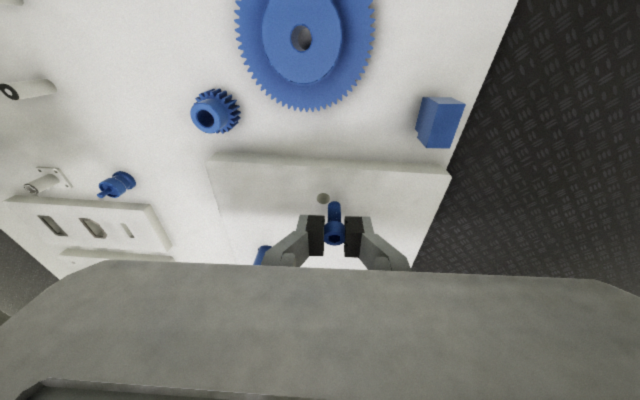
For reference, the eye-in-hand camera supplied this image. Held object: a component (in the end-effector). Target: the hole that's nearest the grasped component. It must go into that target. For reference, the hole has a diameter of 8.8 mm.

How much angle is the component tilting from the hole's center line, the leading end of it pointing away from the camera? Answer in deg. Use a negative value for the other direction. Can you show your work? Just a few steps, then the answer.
If it were straight, the component would be seen about 37° from end-on
It's seen about 42° from end-on
Its rear end leans 42 - 37 = 5° away from the camera, so its leading end points toward the camera
Answer: -5
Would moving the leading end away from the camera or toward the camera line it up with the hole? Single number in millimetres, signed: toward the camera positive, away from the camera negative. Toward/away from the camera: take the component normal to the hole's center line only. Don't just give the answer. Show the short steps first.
Leading end at (334, 205), hole at (323, 198)
Gap along the axis ≈ 4.8 mm
Pushed straight in, it lands at (334, 201)
Its miss has a component of 1.7 px away from the camera
Scale that way ≈ 1.21 px/mm
Offset = 1.7 / 1.21 = 1.4 mm
Answer: 1.4
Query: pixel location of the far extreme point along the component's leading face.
(333, 209)
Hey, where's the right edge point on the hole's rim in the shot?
(330, 199)
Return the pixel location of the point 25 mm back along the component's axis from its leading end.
(334, 235)
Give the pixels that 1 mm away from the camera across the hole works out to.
1.2
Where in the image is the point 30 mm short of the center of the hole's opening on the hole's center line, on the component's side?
(320, 230)
